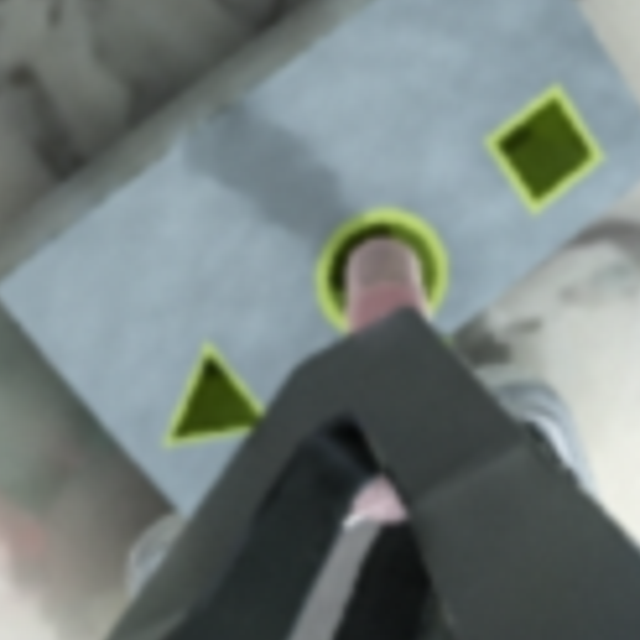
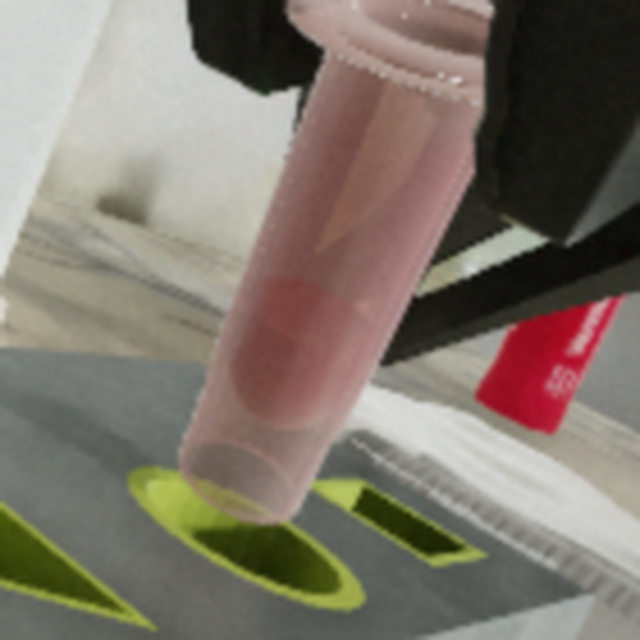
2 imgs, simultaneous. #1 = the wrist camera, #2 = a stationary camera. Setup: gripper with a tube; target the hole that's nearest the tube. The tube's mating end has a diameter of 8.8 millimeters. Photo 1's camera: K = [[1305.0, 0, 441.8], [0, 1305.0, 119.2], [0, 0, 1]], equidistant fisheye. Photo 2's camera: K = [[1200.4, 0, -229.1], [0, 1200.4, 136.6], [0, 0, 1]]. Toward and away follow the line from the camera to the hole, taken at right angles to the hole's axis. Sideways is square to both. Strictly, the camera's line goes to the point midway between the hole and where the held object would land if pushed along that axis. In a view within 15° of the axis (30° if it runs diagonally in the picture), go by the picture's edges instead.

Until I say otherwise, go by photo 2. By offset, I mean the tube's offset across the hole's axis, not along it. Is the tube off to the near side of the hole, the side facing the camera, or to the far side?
far
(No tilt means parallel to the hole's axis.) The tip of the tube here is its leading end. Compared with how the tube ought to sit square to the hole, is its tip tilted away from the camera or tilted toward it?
Away from the camera
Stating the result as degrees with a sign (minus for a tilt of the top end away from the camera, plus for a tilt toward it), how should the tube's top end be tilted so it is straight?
-22°
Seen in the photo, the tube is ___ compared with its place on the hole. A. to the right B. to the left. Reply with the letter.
B
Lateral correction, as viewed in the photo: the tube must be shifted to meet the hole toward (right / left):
Right
